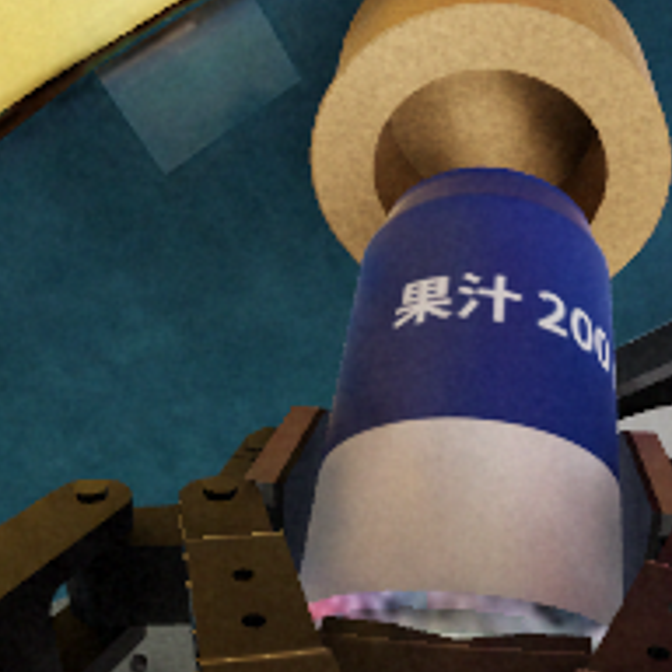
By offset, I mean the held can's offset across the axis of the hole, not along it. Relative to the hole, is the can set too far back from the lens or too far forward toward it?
Too far back from the lens, 11.0 mm.
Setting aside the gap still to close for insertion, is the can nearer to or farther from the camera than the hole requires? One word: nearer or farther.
farther
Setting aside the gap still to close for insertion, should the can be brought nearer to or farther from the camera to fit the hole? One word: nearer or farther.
nearer
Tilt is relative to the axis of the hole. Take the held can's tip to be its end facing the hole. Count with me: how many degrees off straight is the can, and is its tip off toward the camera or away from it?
9 degrees, toward the camera.
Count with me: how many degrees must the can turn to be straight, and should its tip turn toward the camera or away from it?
9 degrees, away from the camera.
